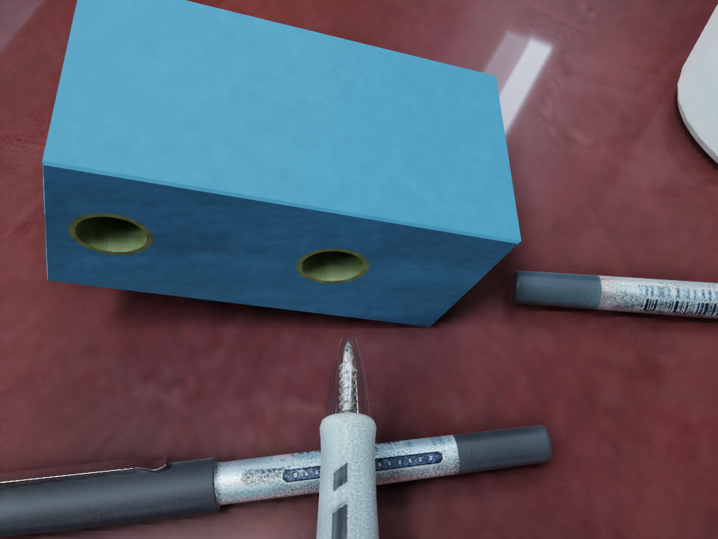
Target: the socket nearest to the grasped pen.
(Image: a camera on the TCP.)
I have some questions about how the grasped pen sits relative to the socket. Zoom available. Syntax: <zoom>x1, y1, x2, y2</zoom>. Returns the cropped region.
<zoom>180, 119, 600, 539</zoom>
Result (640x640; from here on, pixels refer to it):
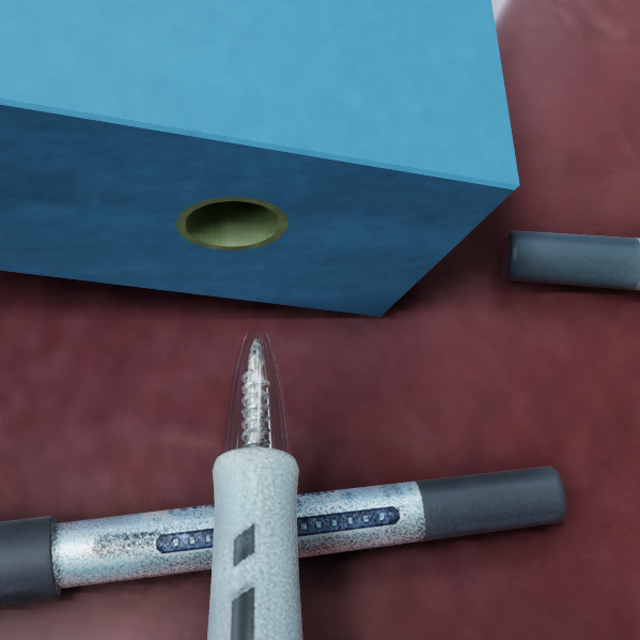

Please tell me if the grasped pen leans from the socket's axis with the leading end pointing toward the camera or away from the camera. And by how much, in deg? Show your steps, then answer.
Leading end at [256, 333]
30 mm back along its center line: [256, 562]
If it were straight, that would be at [261, 563]
The difference has a component of 0.6 px toward the camera
At about 1.75 px/mm, that's 0.6 / 1.75 = 0.3 mm
Its rear end leans asin(0.3 / 30) = 1° that way, so its leading end points away from the camera
So: 1° away

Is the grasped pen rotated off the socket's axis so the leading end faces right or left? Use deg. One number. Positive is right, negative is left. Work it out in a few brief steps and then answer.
Leading end at [256, 333]
30 mm back along its center line: [256, 562]
If it were straight, that would be at [261, 563]
The difference has a component of 5.3 px left
At about 8.3 px/mm, that's 5.3 / 8.3 = 0.6 mm
Its rear end leans asin(0.6 / 30) = 1° that way, so its leading end points right
So: 1

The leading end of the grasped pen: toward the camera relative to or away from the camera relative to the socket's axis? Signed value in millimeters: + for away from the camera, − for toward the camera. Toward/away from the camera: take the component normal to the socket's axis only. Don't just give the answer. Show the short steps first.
Leading end at [256, 333], socket at [232, 224]
Gap along the axis ≈ 19.5 mm
Pushed straight in, it lands at [253, 205]
Its miss has a component of 18.9 px toward the camera
Scale that way ≈ 3.37 px/mm
Offset = 18.9 / 3.37 = 5.6 mm
So: -5.6

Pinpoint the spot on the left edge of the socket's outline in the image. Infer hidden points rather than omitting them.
[184, 225]

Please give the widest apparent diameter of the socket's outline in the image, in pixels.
95

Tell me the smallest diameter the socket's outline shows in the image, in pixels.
45

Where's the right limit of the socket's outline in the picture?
[280, 223]

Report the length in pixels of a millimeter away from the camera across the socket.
3.3

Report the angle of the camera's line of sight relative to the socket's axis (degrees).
62
